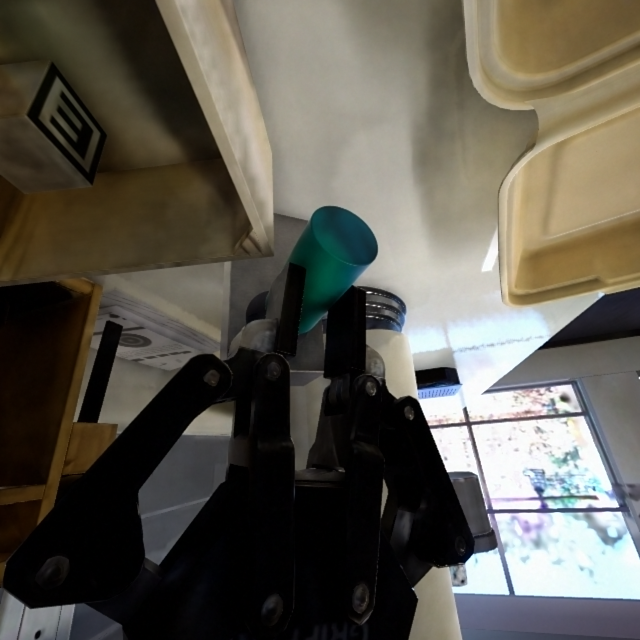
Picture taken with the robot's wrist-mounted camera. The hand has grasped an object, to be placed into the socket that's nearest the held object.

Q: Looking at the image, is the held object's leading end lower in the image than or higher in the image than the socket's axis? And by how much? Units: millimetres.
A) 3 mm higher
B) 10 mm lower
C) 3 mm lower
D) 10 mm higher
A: A

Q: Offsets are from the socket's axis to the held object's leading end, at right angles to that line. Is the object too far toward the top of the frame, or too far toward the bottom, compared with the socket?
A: Too far toward the top

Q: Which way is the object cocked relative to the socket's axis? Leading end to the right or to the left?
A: Left

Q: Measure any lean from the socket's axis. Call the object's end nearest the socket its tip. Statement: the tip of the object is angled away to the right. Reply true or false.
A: false

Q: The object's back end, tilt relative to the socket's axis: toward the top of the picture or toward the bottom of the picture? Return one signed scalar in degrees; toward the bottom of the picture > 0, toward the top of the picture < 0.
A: -5

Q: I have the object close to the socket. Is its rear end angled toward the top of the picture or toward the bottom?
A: Top
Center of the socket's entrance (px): (278, 319)
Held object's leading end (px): (291, 309)
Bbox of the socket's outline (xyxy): [245, 290, 309, 350]
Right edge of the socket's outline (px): (309, 324)
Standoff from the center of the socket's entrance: 8 mm
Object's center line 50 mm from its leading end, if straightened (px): (331, 256)
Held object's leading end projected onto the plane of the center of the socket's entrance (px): (287, 314)
